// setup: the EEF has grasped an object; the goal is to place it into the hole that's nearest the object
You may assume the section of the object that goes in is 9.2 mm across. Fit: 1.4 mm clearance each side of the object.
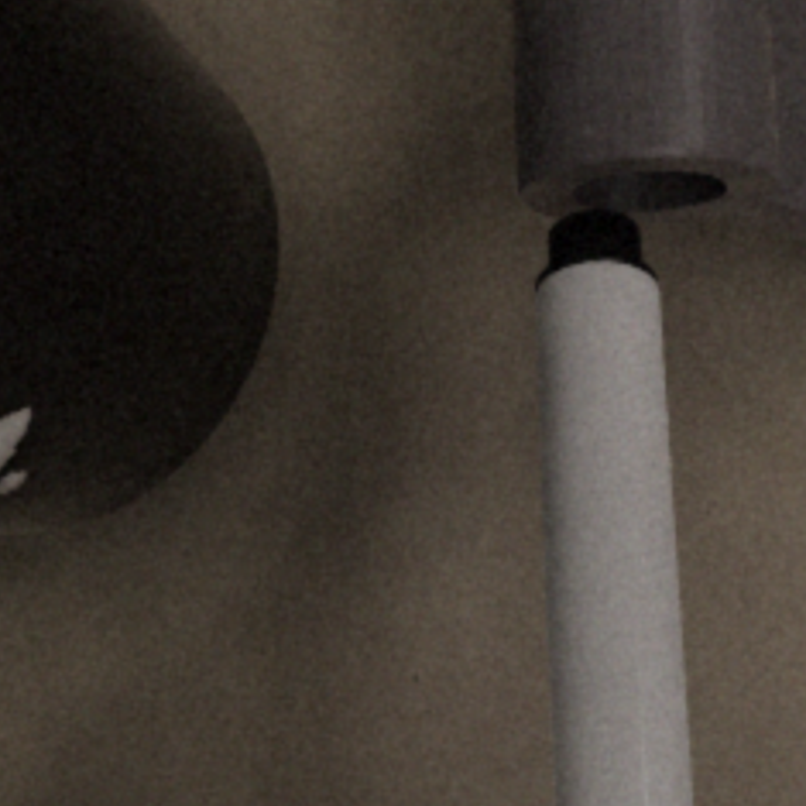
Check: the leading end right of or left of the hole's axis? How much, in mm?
4.3 mm left
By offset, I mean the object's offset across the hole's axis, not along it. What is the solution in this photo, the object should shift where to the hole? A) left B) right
B
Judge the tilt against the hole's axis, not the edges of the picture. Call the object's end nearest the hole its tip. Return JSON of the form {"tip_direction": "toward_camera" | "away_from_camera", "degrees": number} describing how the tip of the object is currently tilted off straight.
{"tip_direction": "away_from_camera", "degrees": 20}
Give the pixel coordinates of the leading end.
(594, 233)
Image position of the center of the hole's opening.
(649, 191)
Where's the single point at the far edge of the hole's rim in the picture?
(649, 211)
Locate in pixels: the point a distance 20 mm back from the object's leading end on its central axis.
(605, 469)
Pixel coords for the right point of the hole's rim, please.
(727, 188)
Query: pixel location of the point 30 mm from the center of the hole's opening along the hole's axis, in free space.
(669, 579)
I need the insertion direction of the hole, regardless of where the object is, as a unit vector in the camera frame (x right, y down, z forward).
[-0.05, -1.00, -0.03]
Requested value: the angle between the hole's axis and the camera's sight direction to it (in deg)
75
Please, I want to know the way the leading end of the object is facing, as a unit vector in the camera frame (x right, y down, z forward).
[-0.07, -0.95, 0.31]
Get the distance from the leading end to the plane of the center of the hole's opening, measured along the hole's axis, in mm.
3.4
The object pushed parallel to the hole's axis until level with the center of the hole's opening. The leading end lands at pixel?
(592, 190)
